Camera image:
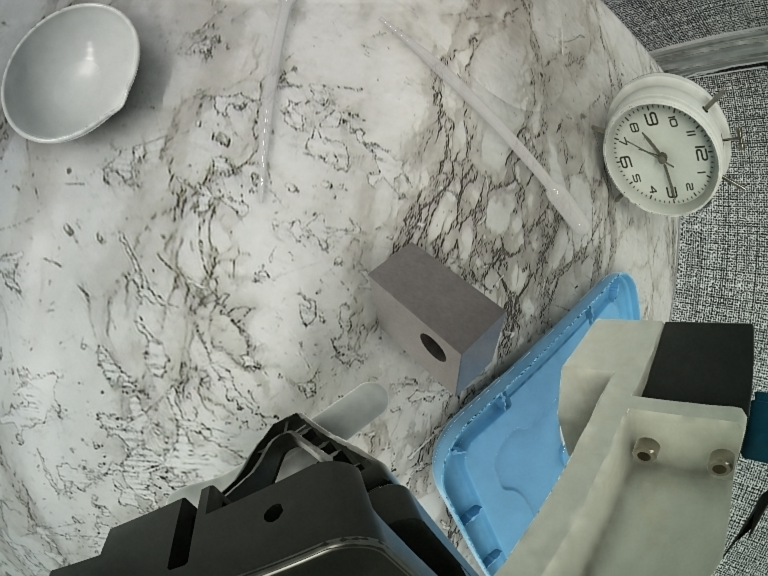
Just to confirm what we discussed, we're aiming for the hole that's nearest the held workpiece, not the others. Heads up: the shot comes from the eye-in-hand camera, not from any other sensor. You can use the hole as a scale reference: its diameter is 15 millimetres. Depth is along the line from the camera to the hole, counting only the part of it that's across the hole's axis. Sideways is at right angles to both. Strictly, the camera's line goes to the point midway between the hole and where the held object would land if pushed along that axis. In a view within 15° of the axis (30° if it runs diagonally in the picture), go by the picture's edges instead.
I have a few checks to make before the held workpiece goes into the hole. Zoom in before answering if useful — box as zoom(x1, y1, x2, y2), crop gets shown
zoom(270, 220, 490, 440)
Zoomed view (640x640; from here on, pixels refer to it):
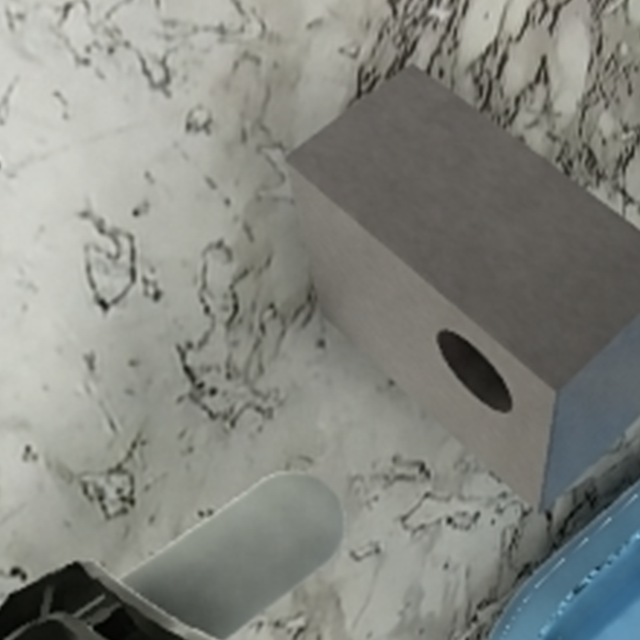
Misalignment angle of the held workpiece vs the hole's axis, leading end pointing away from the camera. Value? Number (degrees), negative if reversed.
0
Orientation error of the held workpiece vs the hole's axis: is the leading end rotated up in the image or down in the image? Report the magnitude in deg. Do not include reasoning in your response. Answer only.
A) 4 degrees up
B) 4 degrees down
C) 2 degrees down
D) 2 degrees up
B
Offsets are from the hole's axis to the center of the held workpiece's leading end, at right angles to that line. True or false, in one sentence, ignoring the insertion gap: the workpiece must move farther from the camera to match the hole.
True, it must move farther from the camera.
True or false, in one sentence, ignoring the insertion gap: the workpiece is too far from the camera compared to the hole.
False, it is not too far from the camera.
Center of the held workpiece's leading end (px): (334, 492)
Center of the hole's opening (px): (474, 371)
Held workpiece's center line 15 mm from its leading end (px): (240, 561)
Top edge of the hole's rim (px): (438, 331)
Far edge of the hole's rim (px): (461, 382)
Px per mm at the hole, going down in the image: 7.1
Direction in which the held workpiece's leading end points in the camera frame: [0.79, -0.53, 0.31]
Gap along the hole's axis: 26.7 mm
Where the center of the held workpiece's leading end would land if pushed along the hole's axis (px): (481, 363)
